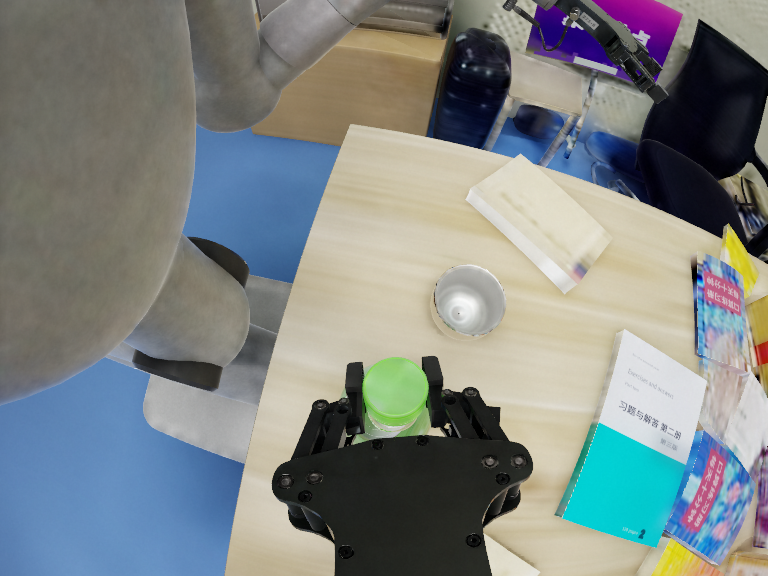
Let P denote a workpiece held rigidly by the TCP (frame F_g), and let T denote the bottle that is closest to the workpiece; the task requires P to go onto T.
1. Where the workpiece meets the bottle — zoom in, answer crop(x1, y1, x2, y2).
crop(340, 340, 460, 460)
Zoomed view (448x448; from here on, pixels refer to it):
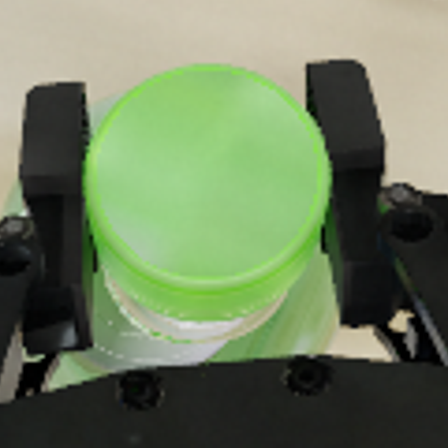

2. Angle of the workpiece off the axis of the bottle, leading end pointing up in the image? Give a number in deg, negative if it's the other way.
-12.6

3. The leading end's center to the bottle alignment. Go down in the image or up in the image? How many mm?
down, 5.0 mm

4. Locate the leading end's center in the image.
x=206, y=212

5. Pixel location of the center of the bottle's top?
x=206, y=252

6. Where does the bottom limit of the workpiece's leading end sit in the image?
x=206, y=324

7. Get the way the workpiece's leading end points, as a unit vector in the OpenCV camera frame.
[0.05, 0.56, 0.83]

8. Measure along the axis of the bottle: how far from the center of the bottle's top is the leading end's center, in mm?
Hard to tell from nearly end-on: roughly 3 to 22 mm. A look from the side would help.

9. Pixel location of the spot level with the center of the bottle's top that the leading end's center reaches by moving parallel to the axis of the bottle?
x=201, y=216
